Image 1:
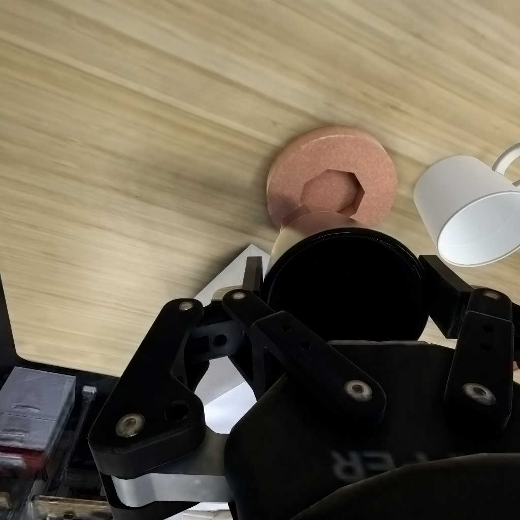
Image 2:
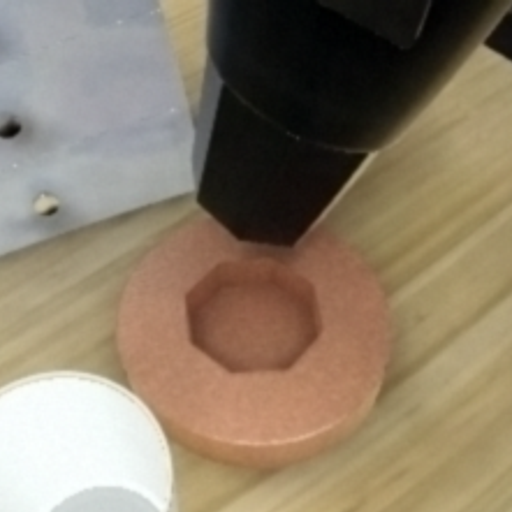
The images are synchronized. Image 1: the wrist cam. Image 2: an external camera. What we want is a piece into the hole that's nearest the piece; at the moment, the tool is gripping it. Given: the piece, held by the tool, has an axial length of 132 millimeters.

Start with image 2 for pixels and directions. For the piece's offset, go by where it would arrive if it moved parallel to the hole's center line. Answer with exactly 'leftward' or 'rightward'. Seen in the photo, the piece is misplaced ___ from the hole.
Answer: rightward
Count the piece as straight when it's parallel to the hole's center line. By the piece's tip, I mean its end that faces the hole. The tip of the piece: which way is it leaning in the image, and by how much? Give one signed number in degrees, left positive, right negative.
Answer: 20.2°
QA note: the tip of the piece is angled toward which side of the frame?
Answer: Left
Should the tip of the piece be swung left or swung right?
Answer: It should be swung right.
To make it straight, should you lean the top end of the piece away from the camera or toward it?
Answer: away
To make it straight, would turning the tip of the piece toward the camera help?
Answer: Yes
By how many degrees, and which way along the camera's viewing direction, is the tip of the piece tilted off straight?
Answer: 11.3° away from the camera
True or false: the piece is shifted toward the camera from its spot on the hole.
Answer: False
